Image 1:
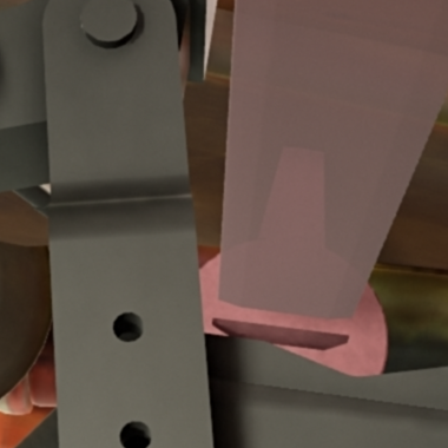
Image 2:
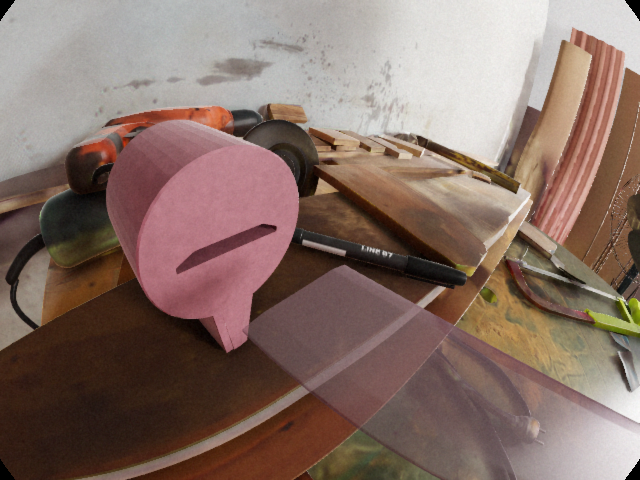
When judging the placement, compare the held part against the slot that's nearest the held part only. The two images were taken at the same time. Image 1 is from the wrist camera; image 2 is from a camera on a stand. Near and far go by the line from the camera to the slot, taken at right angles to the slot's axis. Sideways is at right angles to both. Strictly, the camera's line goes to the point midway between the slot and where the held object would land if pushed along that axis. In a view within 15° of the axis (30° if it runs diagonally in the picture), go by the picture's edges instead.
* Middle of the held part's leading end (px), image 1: [284, 309]
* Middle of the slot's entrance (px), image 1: [279, 335]
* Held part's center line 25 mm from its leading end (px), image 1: [291, 281]
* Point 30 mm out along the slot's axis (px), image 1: [286, 296]
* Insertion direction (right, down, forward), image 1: [-0.01, 0.33, 0.94]
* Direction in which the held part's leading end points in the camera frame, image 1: [-0.01, 0.24, 0.97]
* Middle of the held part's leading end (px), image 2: [301, 291]
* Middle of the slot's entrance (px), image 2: [230, 243]
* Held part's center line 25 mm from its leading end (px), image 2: [390, 350]
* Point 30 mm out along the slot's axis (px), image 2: [300, 301]
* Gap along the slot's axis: 29.7 mm
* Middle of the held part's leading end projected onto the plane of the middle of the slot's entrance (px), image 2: [230, 234]
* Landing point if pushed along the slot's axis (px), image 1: [278, 347]

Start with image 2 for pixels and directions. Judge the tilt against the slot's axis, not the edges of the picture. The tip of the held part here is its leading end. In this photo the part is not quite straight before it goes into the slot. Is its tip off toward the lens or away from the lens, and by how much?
Away from the lens, 5°

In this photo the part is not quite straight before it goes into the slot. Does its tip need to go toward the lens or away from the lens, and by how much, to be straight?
Toward the lens, 5°

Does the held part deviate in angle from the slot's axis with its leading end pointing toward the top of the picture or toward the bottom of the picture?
Down

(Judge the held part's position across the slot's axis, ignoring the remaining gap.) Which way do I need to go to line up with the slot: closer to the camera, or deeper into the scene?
Deeper into the scene.

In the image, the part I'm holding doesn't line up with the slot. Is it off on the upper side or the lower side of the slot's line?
upper

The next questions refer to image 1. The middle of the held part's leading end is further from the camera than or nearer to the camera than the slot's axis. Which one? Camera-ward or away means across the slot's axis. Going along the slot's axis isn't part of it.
Nearer

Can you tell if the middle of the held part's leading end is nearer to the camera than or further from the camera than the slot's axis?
Nearer
